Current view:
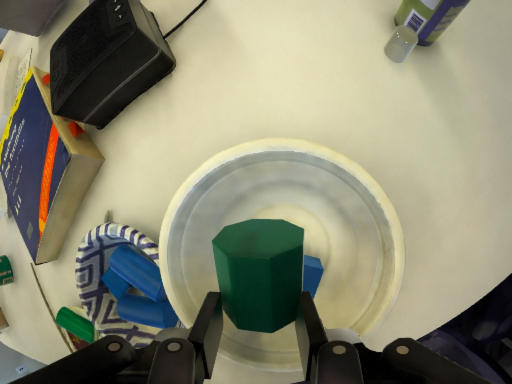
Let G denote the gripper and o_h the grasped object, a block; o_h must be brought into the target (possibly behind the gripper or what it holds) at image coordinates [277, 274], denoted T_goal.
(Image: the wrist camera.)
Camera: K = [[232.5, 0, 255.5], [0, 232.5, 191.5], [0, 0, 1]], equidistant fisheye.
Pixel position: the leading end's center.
(269, 253)

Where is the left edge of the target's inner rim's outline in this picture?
(170, 235)

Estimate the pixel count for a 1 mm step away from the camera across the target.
1.6

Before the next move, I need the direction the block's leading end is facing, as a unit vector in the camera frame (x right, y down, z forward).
[0.23, -0.25, 0.94]

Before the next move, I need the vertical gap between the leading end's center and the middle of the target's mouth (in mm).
6 mm

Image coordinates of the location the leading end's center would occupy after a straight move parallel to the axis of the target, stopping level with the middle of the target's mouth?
(270, 250)

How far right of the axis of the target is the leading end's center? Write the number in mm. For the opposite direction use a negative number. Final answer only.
-8

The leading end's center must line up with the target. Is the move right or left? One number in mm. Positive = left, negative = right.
-8

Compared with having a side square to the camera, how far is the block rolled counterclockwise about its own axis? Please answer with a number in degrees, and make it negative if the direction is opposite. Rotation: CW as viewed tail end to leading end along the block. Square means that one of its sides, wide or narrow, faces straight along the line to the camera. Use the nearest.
20

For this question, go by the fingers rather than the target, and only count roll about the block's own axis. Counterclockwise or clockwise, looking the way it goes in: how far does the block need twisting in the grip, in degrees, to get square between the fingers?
clockwise, 3 degrees

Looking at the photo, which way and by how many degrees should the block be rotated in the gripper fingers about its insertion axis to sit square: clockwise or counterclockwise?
clockwise, 3°

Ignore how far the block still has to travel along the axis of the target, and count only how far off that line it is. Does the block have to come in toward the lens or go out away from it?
out

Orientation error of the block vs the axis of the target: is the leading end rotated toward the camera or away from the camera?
Toward
